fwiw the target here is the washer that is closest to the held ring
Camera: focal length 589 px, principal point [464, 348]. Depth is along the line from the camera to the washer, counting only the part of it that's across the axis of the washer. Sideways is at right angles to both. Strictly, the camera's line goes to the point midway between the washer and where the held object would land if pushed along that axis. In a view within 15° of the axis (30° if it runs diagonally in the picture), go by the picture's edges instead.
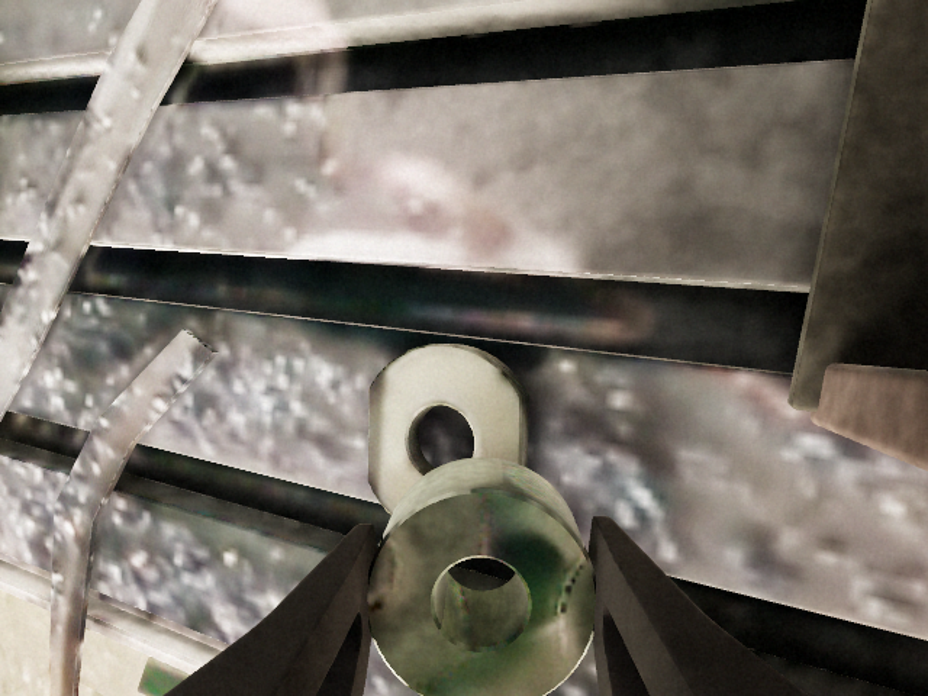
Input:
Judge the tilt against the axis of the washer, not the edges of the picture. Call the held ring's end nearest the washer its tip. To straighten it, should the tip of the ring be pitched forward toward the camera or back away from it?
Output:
The tip should be pitched forward toward the camera.

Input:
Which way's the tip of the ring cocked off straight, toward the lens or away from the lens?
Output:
Away

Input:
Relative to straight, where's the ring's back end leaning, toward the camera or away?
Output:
It's leaning toward the camera.

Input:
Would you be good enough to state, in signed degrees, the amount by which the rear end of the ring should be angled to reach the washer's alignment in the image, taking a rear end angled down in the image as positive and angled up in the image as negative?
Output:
-15°

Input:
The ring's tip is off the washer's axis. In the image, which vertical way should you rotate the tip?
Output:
Down

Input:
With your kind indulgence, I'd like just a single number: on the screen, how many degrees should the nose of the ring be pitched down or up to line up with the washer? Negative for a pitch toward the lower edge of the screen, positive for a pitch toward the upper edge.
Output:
-15°

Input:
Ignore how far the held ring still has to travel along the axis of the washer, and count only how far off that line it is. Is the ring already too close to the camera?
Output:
Yes

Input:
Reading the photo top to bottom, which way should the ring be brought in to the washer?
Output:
Toward the top
